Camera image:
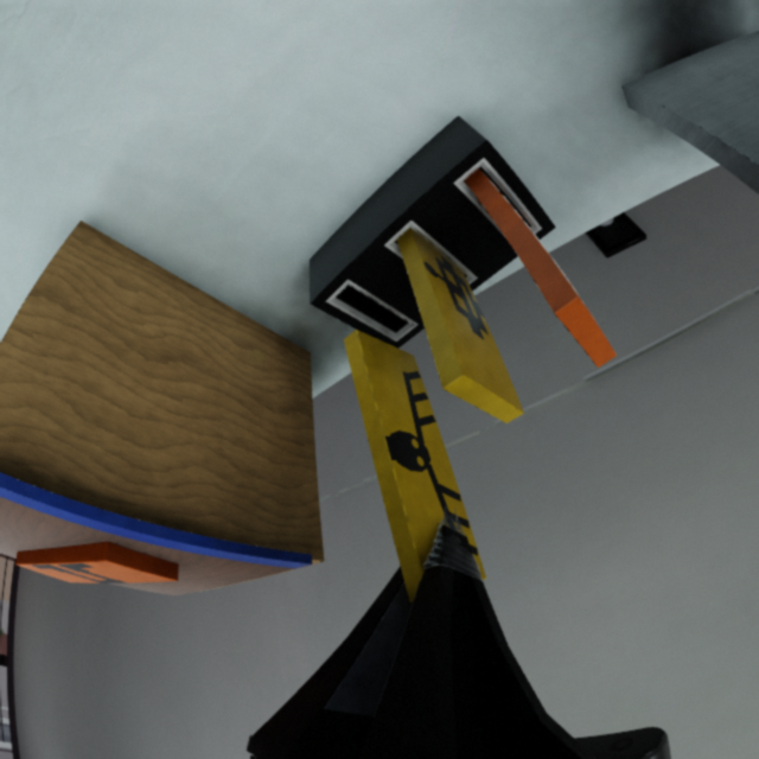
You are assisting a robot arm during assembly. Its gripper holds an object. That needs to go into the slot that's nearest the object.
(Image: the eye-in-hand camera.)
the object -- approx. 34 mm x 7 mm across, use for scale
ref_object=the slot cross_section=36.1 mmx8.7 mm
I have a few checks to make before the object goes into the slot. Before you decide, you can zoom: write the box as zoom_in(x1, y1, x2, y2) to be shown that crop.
zoom_in(140, 260, 550, 670)
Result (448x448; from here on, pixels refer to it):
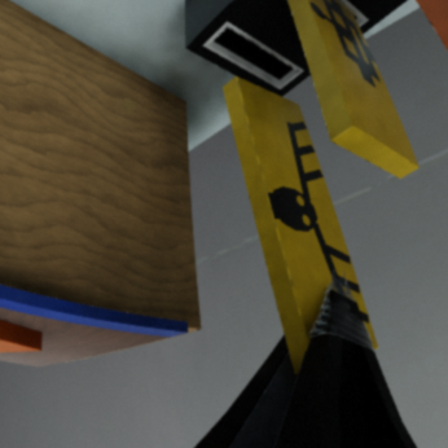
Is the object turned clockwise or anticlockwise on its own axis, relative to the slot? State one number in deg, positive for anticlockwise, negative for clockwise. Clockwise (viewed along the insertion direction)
-1
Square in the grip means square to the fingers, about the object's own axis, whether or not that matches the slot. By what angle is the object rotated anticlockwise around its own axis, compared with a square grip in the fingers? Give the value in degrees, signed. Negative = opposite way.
-6
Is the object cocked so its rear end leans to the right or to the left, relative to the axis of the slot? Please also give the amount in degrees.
Right, 5 degrees
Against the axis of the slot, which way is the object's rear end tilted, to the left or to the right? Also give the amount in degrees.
Right, 5 degrees
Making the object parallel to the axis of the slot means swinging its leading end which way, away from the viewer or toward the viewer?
Away
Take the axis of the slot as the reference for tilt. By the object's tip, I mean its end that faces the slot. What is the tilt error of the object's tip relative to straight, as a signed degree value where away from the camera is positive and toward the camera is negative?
-7°
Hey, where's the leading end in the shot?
(263, 95)
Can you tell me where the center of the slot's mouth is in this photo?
(255, 58)
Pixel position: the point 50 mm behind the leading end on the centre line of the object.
(302, 227)
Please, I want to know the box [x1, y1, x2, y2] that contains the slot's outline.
[209, 26, 298, 85]
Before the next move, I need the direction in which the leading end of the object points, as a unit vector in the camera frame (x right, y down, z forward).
[-0.24, -0.83, 0.50]
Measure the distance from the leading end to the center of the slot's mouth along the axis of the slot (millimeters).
19.7 mm
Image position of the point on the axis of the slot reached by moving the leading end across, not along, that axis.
(263, 95)
